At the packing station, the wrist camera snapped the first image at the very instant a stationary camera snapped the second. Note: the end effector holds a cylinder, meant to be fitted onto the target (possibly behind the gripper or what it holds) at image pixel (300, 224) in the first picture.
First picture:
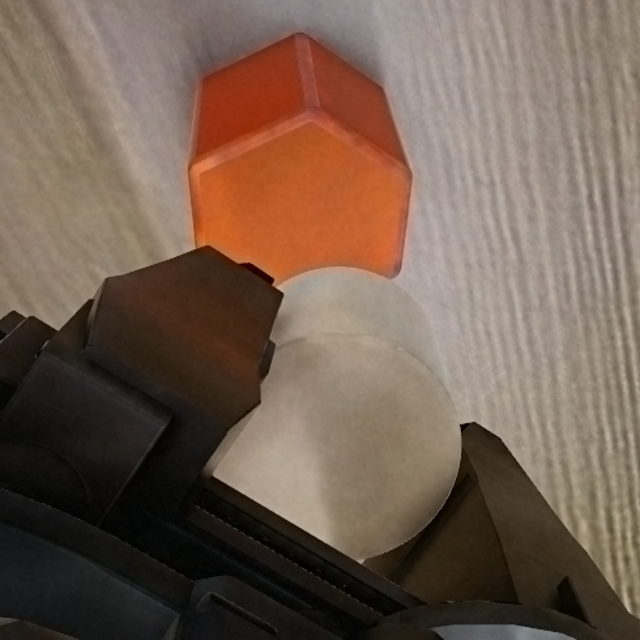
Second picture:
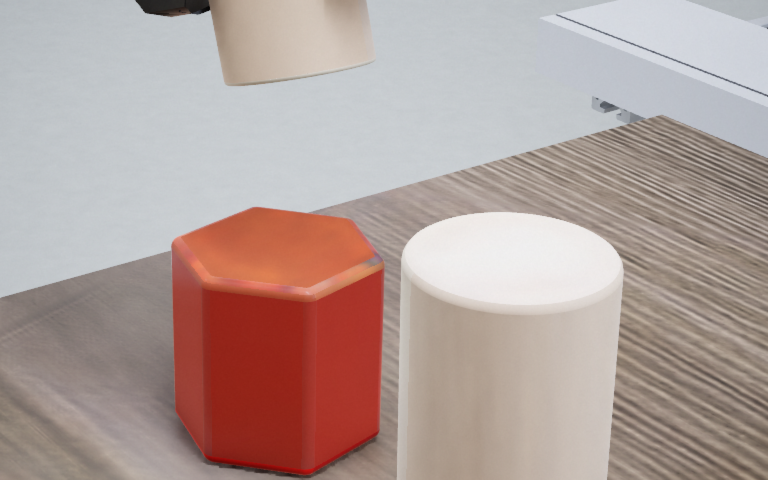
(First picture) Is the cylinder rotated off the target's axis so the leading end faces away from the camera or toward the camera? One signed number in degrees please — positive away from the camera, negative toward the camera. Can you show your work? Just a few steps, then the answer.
If it were straight, the cylinder would be seen about 38° from end-on
It's seen about 20° from end-on
Its tail end leans 38 - 20 = 18° toward the camera, so its leading end points away from the camera
So: 18
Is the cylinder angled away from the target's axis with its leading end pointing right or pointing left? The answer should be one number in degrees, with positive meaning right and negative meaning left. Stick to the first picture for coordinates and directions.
3
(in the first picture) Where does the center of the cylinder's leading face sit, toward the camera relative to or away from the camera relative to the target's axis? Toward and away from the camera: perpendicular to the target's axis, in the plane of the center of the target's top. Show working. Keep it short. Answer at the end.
The first picture: leading end at (338, 363), target at (300, 224)
The second picture: leading end at (300, 73), target at (277, 245)
Let g be the gap along the axis, d the offset away from the first picture's camera, and s the offset to the right in the first picture
s ≈ 3.4 mm
In the first picture it looks 20.4 mm out along the axis: 0.49 g + 0.87 d - 0.02 s = 20.4
In the second picture it looks 32.3 mm out along the axis: 0.91 g - 0.38 d + 0.18 s = 32.3
Solving: g = 36.1 mm, d = 3.2 mm
So: away
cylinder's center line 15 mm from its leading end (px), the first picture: (339, 402)
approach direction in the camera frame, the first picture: [-0.12, -0.52, 0.84]
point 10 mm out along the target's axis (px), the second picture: (277, 198)
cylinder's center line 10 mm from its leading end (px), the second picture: (291, 20)
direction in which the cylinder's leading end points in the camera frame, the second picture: [0.16, 0.97, 0.17]
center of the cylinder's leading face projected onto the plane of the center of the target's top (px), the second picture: (299, 248)
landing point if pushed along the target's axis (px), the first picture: (321, 237)
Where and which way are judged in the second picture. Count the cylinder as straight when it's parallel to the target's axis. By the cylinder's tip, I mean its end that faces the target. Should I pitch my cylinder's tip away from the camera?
Yes.
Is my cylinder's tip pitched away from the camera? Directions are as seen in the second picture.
No.
